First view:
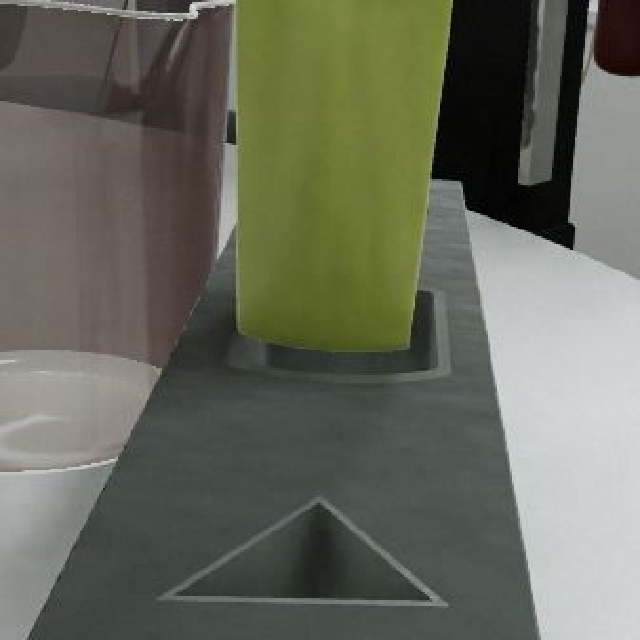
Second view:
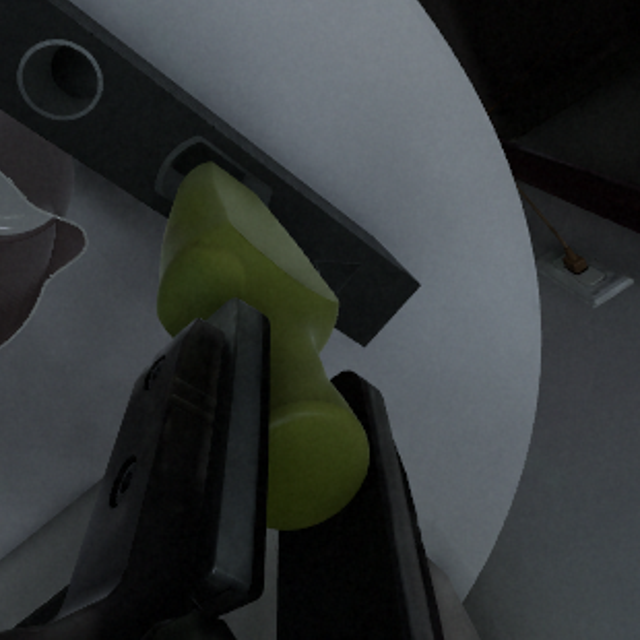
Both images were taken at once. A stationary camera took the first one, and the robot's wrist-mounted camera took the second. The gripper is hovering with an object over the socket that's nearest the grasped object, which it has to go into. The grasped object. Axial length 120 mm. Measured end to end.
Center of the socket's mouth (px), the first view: (345, 322)
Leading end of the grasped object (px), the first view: (328, 319)
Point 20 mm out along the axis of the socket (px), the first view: (348, 182)
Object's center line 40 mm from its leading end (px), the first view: (348, 21)
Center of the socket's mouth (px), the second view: (215, 190)
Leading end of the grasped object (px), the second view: (217, 199)
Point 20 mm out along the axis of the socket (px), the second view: (220, 209)
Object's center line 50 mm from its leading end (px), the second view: (234, 253)
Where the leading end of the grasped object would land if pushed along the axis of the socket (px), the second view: (217, 197)
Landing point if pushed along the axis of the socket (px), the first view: (328, 328)
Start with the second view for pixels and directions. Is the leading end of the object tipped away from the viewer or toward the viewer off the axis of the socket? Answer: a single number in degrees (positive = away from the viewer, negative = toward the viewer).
3
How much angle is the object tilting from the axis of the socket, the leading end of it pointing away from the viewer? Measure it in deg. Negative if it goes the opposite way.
3
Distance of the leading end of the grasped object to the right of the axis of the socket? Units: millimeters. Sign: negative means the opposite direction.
0
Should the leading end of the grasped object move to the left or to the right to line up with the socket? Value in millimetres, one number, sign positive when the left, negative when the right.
0
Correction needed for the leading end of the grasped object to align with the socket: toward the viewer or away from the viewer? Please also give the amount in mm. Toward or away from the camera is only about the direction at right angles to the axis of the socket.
Toward, 4 mm
